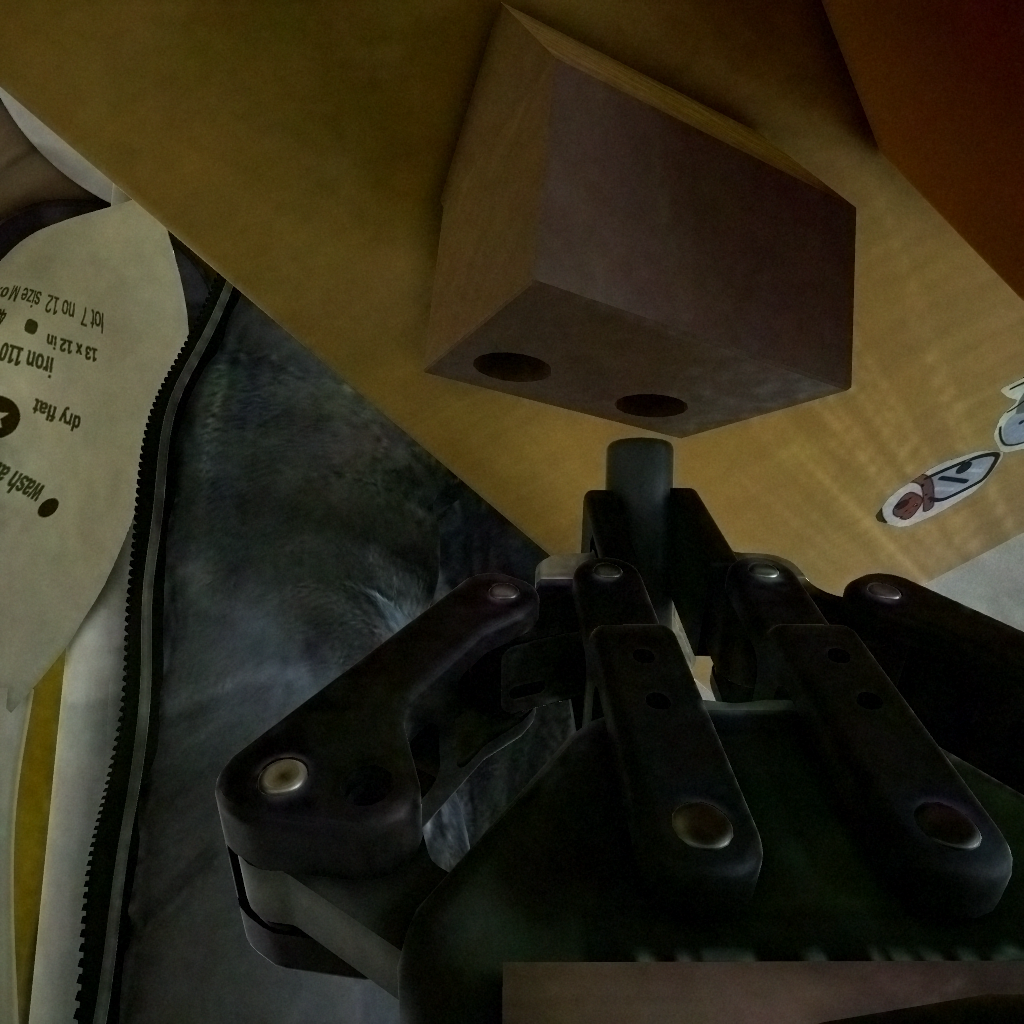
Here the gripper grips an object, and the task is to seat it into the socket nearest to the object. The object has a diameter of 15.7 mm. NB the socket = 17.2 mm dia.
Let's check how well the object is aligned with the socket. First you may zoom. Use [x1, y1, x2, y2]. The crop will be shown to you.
[490, 300, 770, 580]
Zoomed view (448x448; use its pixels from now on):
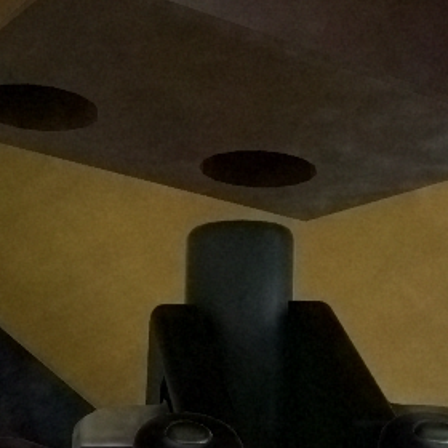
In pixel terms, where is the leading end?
[240, 228]
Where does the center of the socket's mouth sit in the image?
[257, 169]
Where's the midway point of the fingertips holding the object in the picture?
[233, 362]
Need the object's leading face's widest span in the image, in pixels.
108
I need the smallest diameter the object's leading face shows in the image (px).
21
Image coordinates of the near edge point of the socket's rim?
[259, 150]
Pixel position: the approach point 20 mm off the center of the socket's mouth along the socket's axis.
[247, 300]
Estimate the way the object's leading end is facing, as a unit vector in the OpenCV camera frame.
[0.03, -0.99, 0.10]
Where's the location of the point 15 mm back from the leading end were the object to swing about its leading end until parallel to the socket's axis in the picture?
[232, 327]
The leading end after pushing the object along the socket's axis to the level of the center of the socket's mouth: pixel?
[244, 168]
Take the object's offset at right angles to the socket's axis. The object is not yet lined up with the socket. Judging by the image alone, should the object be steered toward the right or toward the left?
Toward the right
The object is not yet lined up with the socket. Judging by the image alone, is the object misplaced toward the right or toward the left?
Toward the left
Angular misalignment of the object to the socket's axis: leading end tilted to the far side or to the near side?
near side
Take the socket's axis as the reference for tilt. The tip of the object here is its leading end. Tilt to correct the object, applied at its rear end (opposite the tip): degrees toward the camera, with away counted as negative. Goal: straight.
4.2°
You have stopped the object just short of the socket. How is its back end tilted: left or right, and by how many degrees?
Right, 3.5°
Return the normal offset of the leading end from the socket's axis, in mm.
1.9
